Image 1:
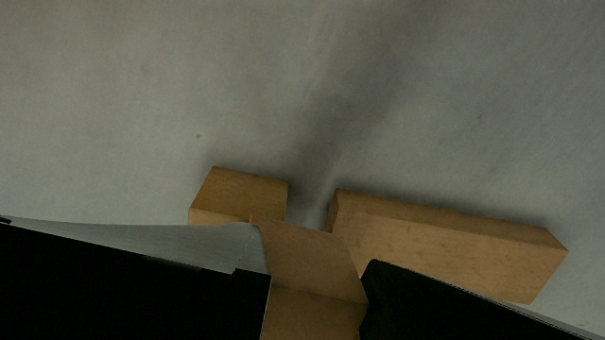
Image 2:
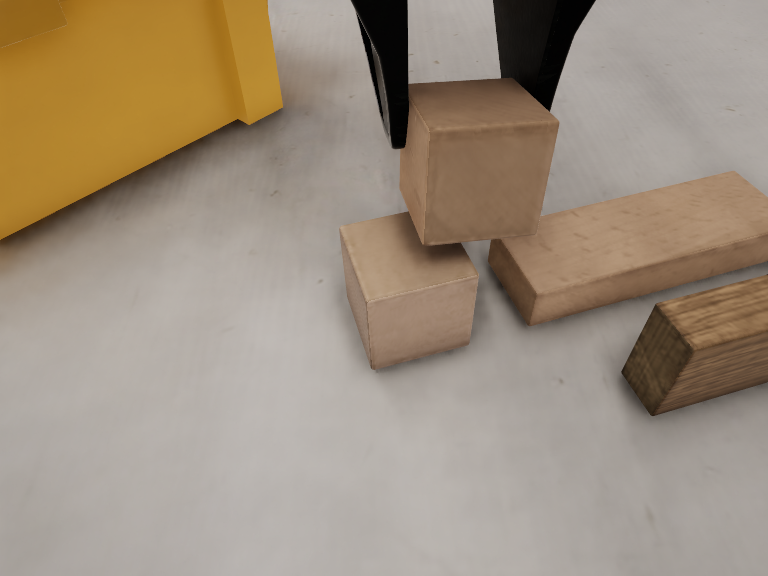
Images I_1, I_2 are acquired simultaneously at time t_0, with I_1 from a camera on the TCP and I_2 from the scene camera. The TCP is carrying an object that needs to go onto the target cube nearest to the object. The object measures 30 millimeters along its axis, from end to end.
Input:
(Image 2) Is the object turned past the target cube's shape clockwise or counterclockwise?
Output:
clockwise
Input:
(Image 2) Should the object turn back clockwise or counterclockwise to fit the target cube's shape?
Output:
counterclockwise
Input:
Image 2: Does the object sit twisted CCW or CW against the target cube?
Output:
It sits twisted 6° CW.
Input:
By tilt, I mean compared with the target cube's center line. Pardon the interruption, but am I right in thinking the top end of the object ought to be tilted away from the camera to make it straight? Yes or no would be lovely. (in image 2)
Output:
No
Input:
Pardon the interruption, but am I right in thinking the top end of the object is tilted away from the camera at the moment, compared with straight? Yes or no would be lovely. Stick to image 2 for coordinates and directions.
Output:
Yes
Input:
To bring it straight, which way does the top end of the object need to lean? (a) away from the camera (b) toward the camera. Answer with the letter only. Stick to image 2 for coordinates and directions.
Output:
b
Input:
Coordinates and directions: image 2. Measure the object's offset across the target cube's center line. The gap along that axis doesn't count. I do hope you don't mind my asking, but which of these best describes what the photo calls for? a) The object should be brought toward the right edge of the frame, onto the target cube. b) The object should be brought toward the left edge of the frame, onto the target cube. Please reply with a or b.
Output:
b
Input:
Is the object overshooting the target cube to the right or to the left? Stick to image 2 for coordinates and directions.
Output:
right
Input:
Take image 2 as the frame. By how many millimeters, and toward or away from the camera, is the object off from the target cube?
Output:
10 mm away from the camera.
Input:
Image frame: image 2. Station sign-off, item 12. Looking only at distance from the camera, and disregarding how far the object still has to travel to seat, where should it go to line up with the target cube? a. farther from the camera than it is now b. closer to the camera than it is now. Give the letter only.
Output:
b
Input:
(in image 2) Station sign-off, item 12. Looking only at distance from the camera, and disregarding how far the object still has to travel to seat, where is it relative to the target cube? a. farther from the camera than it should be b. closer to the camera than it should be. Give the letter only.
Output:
a
